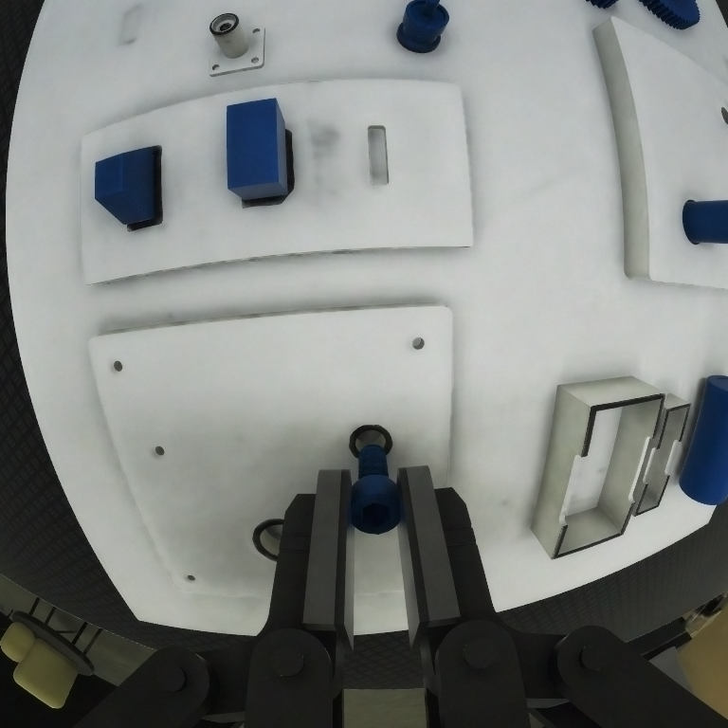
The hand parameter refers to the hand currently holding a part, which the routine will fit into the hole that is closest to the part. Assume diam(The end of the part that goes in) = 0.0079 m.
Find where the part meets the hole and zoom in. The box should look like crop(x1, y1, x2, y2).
crop(300, 400, 440, 540)
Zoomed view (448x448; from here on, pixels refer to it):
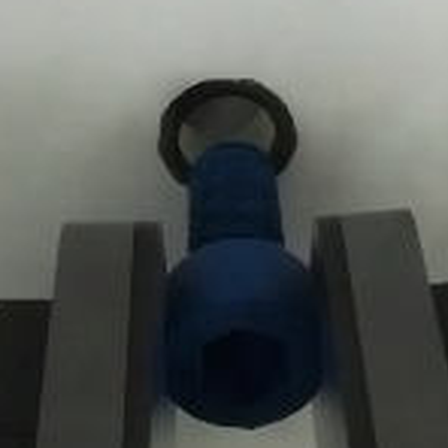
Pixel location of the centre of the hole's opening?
(227, 139)
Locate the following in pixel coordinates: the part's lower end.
(232, 176)
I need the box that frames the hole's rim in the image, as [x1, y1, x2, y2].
[179, 95, 275, 180]
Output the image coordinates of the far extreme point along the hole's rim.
(235, 180)
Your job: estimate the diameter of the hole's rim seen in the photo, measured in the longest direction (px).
97
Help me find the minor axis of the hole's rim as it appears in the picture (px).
84
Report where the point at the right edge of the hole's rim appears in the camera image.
(275, 130)
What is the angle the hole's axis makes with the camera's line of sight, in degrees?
29
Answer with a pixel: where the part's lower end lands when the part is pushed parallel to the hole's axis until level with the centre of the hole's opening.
(230, 164)
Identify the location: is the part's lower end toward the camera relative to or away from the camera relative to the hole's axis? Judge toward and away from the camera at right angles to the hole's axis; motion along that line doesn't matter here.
Away
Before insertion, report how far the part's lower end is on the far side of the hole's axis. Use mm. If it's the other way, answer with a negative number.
2.8
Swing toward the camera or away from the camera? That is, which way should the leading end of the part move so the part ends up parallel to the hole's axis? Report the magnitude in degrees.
1 degree toward
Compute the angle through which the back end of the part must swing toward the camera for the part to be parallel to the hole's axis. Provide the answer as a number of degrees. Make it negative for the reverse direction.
-1
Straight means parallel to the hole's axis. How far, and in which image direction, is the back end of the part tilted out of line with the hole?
4° to the left
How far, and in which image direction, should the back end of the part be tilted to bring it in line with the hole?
4° to the right
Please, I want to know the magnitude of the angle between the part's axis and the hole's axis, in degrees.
4
